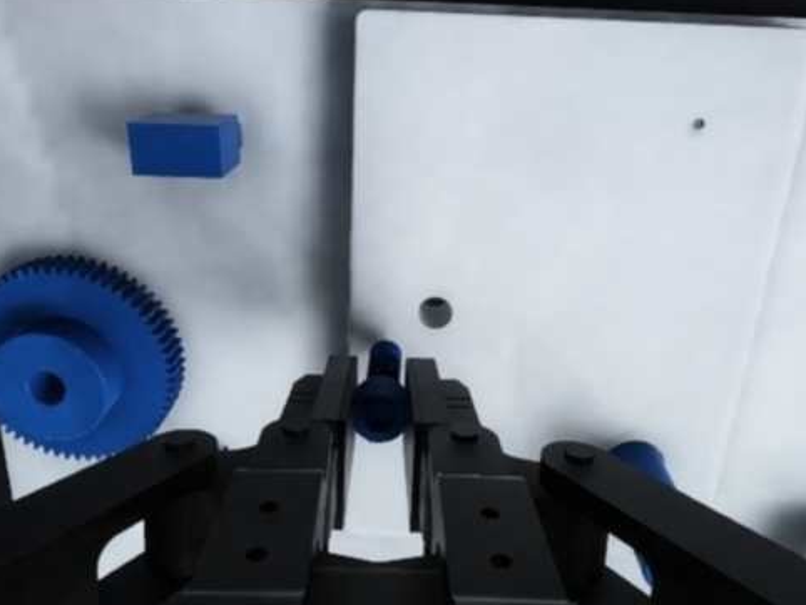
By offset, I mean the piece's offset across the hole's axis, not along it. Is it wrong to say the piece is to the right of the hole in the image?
Yes
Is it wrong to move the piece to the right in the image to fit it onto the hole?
No
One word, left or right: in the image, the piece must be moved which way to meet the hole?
right
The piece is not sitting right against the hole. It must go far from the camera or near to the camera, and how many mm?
Near to the camera, by 9.9 mm.
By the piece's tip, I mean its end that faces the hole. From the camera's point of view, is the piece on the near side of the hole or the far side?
The far side.
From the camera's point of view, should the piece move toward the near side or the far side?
Toward the near side.
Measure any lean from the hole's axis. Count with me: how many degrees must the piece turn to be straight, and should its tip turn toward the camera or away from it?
2 degrees, away from the camera.
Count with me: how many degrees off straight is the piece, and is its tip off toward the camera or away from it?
2 degrees, toward the camera.
